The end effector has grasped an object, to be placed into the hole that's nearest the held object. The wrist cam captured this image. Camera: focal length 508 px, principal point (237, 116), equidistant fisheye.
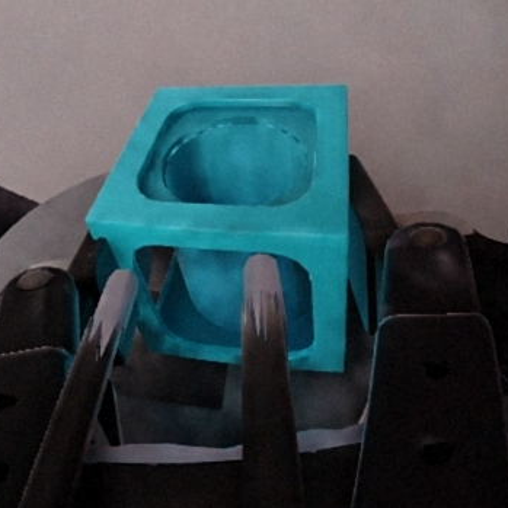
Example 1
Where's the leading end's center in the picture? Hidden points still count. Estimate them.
(257, 287)
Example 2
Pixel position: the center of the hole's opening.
(144, 313)
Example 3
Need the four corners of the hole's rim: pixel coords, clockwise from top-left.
(89, 237), (244, 243), (221, 409), (37, 382)
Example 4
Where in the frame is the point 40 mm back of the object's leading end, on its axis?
(234, 163)
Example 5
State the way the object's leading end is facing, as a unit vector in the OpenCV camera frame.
[0.14, 0.83, 0.54]
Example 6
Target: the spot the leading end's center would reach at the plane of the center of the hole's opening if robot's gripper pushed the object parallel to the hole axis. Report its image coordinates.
(258, 293)
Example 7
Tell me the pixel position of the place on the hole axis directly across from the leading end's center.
(141, 307)
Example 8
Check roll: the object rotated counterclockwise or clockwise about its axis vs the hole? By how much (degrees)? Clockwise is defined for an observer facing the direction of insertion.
Clockwise, 3°
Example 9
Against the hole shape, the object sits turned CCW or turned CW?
CW
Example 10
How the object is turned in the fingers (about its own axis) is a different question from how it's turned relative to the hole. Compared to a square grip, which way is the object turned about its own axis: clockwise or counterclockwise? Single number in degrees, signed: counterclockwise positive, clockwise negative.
-12
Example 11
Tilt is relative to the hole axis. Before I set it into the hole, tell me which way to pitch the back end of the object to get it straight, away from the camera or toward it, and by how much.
Toward the camera by 4°
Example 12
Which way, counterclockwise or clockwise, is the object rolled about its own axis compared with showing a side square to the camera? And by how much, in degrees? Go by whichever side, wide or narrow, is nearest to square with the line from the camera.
Clockwise, 17°
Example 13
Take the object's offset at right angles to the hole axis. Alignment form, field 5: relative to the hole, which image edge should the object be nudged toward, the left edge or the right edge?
Left edge
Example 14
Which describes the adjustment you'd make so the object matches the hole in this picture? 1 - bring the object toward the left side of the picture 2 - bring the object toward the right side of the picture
1
